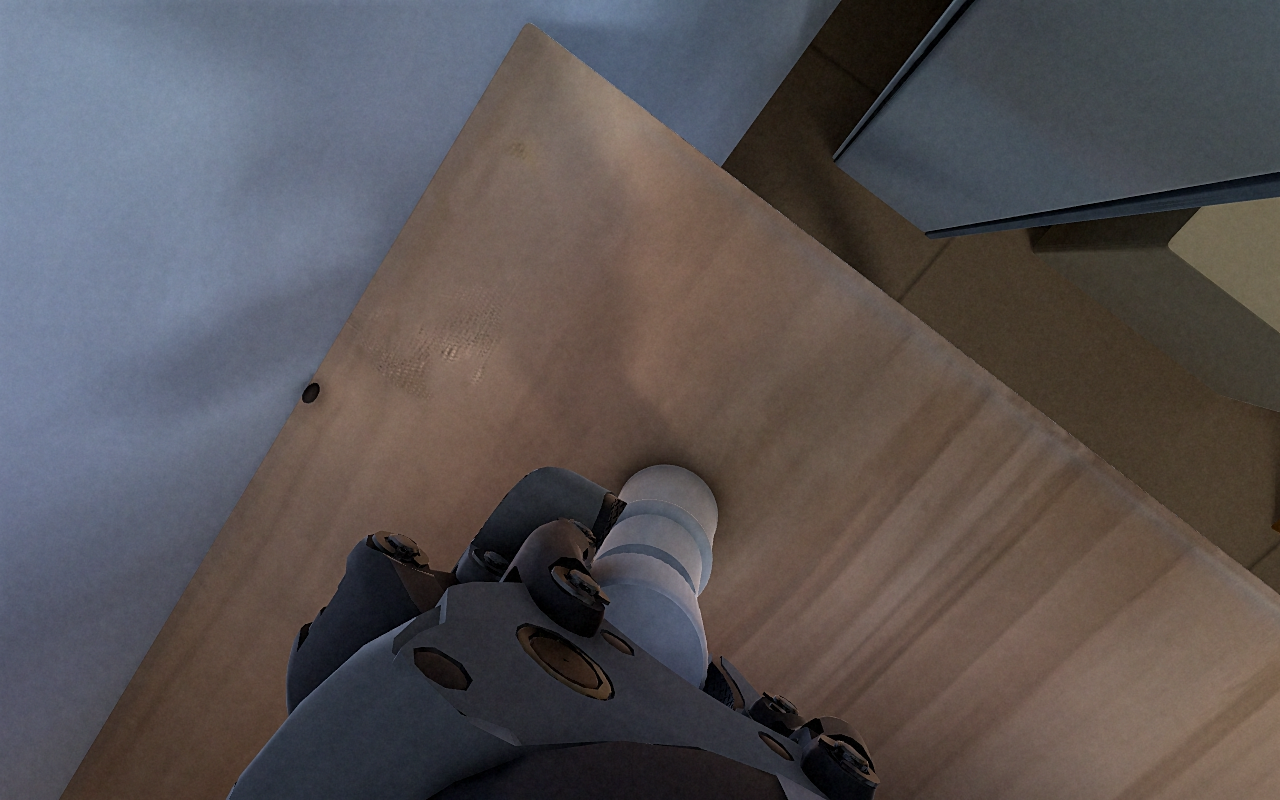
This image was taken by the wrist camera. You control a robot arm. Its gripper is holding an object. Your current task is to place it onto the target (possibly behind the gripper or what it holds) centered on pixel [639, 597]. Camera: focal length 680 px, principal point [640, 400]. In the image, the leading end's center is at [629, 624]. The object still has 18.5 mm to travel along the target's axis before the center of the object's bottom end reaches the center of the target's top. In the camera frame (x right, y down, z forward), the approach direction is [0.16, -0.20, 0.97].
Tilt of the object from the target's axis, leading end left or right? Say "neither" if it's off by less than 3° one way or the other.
Left
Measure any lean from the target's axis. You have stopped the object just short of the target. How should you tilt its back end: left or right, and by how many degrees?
Left, 4°
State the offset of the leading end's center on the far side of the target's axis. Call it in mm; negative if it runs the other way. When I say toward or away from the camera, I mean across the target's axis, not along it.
-2
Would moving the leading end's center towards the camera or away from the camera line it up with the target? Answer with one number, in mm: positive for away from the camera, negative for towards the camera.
2
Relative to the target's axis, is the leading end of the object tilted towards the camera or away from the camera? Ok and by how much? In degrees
13° away
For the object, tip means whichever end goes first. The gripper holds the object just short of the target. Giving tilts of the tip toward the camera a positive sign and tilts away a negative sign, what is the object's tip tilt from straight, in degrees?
-13°
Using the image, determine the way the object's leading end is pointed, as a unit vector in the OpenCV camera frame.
[0.02, -0.01, 1.00]
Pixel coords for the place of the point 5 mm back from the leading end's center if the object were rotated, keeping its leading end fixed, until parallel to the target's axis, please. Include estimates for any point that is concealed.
[625, 635]
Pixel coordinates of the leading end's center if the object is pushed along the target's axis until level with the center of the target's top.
[640, 590]
